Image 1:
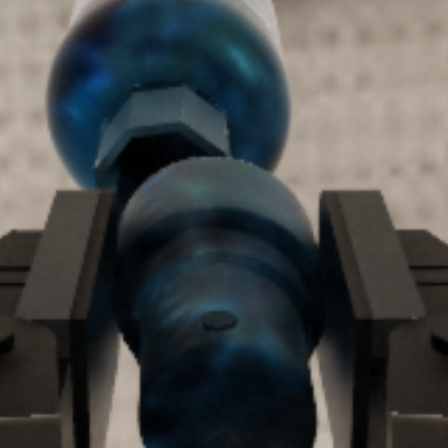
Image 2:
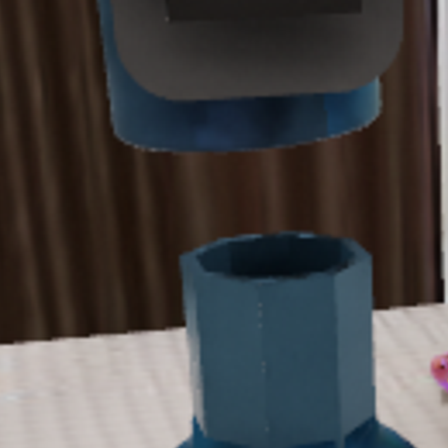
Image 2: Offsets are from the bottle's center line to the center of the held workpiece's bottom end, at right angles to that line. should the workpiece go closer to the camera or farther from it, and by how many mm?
farther from the camera, 7.1 mm
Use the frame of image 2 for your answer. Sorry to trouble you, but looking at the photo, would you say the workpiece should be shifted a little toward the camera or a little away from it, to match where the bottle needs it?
away
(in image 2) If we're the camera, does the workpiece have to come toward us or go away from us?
away from us
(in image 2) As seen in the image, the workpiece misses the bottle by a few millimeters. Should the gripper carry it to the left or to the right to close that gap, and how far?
To the right, 1.6 mm
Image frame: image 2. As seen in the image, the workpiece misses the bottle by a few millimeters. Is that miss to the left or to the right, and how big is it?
To the left, 1.6 mm
